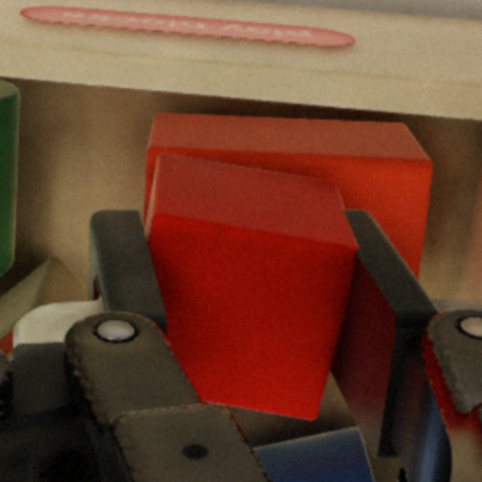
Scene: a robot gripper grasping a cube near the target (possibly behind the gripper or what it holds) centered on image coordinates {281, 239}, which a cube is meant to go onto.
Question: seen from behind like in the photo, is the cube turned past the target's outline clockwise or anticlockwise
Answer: clockwise
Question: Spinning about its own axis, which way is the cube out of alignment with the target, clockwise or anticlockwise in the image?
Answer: It's out clockwise.
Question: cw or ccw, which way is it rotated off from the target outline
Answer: cw
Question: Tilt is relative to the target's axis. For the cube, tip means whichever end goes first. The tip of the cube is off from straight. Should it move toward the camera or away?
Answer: away
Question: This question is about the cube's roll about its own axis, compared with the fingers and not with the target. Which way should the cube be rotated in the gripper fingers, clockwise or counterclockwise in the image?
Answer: Counterclockwise
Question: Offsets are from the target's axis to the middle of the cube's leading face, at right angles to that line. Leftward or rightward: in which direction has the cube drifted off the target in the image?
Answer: Leftward
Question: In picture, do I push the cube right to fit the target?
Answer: Yes
